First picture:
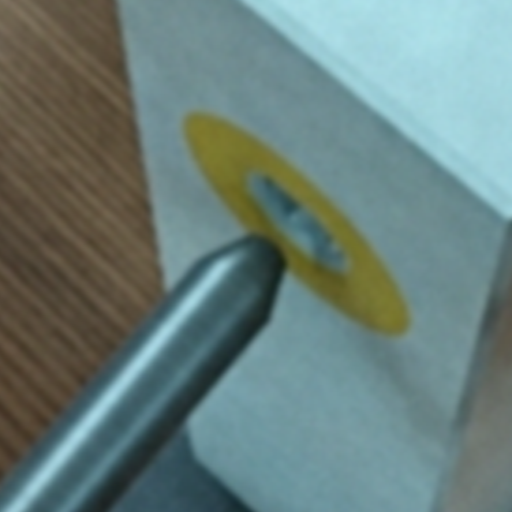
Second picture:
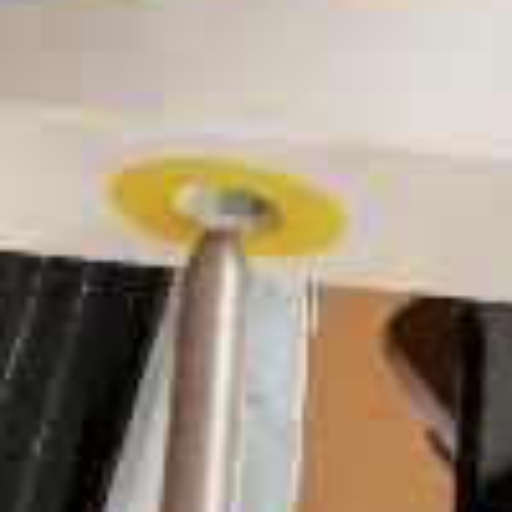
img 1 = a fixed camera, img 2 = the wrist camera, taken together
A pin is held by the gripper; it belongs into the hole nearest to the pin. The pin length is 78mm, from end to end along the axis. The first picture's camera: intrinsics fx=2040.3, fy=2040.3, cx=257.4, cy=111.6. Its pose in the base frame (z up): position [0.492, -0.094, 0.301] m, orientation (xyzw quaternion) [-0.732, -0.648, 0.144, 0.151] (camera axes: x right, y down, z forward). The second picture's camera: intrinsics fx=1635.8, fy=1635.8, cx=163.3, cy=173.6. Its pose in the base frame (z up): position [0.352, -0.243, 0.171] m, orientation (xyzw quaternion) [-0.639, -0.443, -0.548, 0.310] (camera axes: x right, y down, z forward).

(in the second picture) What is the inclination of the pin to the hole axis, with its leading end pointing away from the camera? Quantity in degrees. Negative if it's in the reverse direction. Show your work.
If it were straight, the pin would be seen about 69° from end-on
It's seen about 72° from end-on
Its back end leans 72 - 69 = 3° away from the camera, so its leading end points toward the camera
Final answer: -3
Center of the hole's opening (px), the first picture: (294, 224)
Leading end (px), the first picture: (270, 247)
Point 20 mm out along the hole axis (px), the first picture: (129, 395)
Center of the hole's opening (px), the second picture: (226, 209)
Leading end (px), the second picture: (221, 233)
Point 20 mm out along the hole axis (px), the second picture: (197, 386)
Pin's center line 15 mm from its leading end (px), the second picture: (209, 369)
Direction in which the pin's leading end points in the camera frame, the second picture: [0.09, -0.94, 0.34]
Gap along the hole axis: 2.9 mm
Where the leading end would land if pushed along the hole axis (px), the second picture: (225, 209)
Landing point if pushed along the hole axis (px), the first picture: (293, 223)
